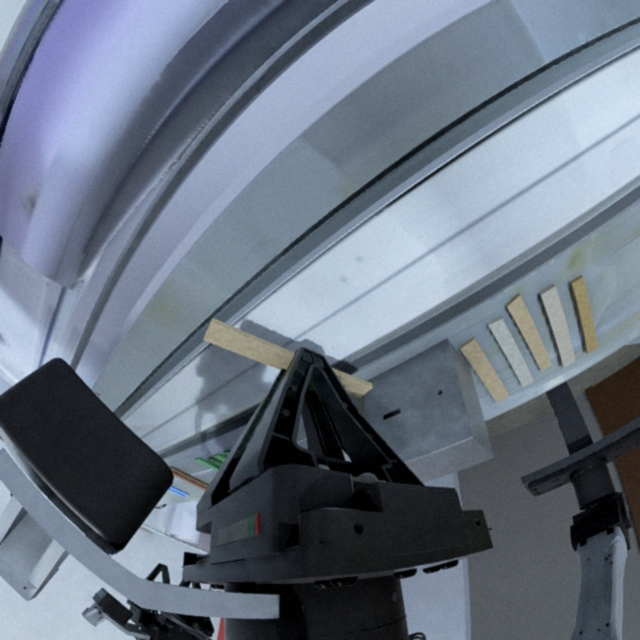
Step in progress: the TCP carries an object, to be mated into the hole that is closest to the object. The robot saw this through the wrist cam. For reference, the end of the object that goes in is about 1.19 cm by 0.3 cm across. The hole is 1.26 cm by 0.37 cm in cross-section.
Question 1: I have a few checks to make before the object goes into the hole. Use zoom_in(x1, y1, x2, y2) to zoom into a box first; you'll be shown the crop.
zoom_in(330, 360, 440, 470)
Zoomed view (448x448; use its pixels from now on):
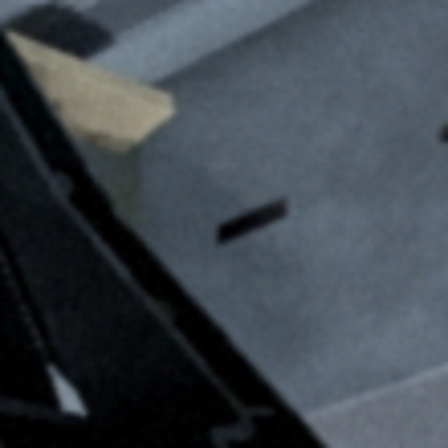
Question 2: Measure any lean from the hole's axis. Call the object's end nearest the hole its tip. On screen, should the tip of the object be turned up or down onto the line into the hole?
down
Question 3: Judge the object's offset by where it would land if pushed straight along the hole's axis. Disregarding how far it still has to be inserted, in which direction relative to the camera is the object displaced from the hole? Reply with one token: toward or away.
toward
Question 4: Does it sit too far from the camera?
No.
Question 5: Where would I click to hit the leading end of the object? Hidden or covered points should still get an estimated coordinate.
(149, 125)
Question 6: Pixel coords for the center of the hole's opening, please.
(251, 221)
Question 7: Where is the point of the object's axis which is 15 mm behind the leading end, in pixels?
(61, 94)
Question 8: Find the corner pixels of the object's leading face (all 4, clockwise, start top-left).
(121, 135), (176, 96), (178, 115), (123, 154)
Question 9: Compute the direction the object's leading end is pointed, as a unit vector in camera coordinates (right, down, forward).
[0.83, 0.38, 0.41]
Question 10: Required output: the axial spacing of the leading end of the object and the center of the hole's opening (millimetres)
35 mm
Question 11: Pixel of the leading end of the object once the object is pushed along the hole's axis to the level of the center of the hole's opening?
(288, 233)
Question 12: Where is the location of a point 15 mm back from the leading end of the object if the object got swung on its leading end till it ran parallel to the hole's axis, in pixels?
(78, 70)
